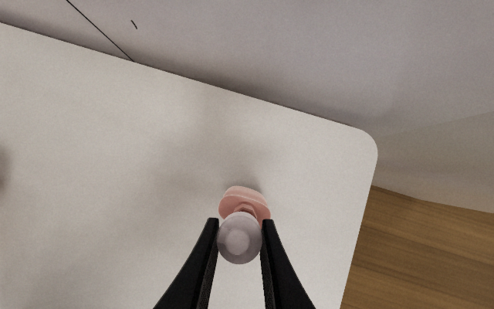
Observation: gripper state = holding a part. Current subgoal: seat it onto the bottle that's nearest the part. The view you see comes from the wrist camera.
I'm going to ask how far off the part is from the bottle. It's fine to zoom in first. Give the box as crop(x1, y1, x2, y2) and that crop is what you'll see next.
crop(190, 170, 290, 270)
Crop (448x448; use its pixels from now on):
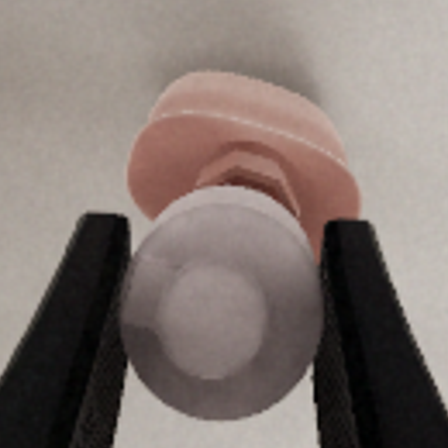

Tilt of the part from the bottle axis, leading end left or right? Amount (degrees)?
0 degrees

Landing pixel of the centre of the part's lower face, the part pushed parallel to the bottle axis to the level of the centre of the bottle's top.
(231, 226)

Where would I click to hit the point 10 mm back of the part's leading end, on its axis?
(222, 301)

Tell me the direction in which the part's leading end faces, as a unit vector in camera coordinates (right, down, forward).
[0.01, 0.14, 0.99]

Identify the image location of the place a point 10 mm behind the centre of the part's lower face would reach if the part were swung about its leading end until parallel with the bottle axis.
(222, 306)

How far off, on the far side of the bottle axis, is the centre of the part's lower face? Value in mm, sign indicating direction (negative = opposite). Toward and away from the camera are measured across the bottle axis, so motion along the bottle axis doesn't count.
0.3

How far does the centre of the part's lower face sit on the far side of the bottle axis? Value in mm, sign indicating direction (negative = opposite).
0.3

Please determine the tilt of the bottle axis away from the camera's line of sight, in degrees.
17

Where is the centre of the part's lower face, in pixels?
(225, 277)

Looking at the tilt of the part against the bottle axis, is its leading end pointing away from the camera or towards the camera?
Away
